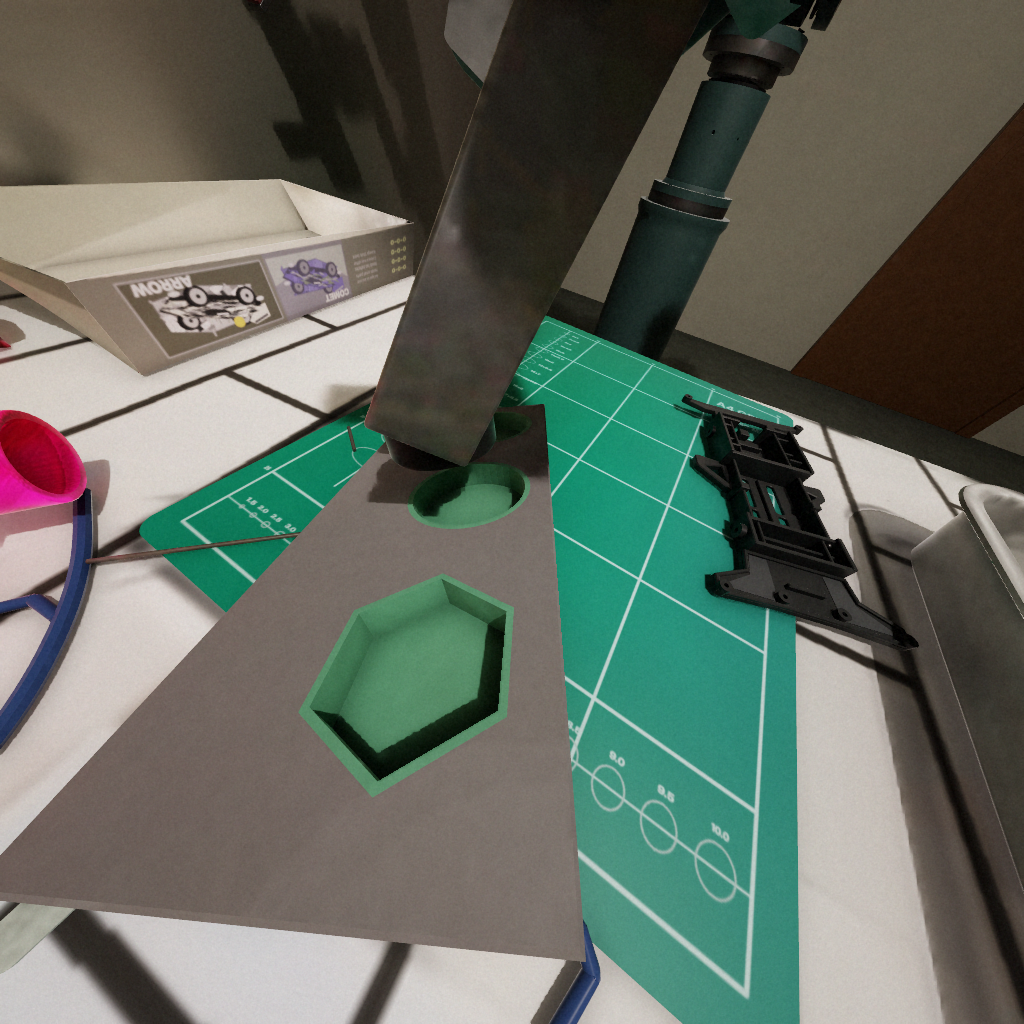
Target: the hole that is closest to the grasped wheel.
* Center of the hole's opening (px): [469, 490]
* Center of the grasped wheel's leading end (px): [445, 447]
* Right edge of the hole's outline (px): [523, 478]
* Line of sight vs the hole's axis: 59.5°
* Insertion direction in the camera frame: [0.10, 0.81, 0.58]
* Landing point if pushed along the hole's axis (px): [456, 492]
